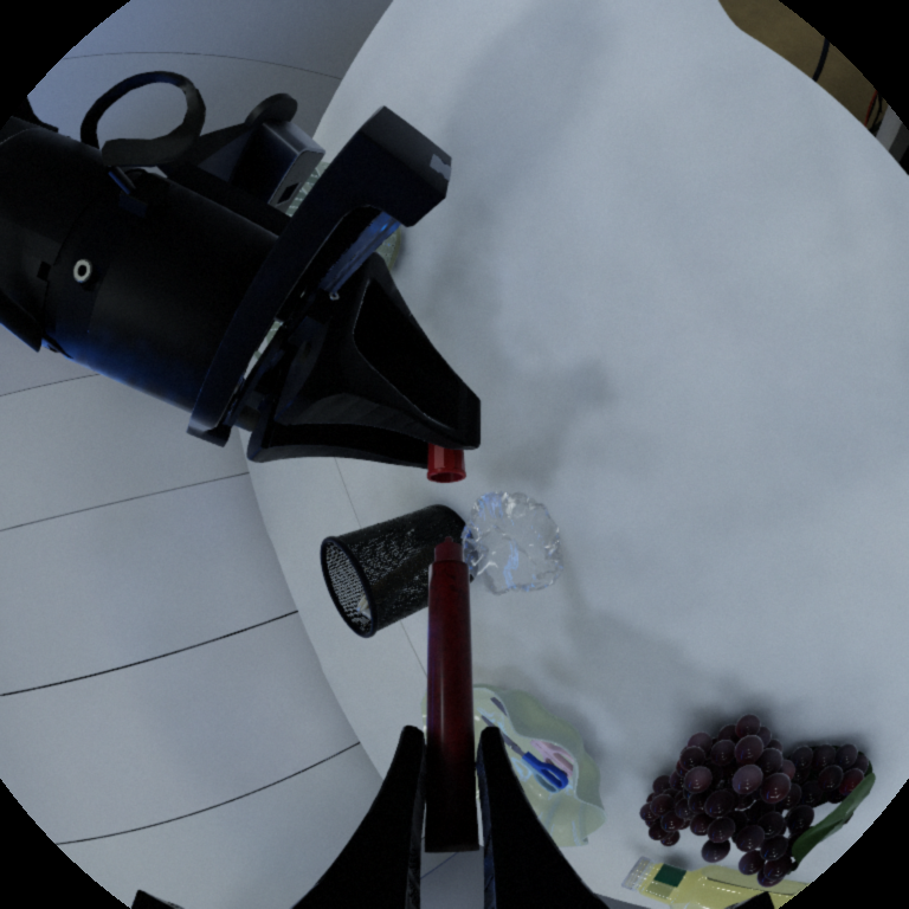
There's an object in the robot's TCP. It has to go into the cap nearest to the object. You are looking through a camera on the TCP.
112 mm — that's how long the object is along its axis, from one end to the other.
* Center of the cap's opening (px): (446, 477)
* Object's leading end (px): (448, 536)
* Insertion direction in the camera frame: [-0.04, -0.94, 0.35]
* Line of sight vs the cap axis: 73°
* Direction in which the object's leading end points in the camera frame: [-0.01, -0.74, 0.68]
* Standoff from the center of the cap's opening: 20.4 mm
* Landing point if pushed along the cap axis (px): (447, 484)
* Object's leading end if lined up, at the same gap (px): (448, 532)
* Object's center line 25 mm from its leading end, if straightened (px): (451, 602)
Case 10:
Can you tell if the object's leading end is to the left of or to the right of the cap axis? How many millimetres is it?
0.1 mm right
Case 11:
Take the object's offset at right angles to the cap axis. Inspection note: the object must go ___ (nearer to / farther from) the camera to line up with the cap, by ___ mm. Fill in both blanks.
Nearer to, 9.8 mm
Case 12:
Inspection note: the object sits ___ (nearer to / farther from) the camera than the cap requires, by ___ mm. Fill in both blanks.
Farther from, 9.8 mm
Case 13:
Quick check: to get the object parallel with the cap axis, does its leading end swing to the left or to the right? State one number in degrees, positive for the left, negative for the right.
1
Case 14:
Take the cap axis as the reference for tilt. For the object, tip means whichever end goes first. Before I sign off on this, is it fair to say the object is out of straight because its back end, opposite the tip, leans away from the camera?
No
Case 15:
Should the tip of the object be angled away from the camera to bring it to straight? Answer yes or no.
no
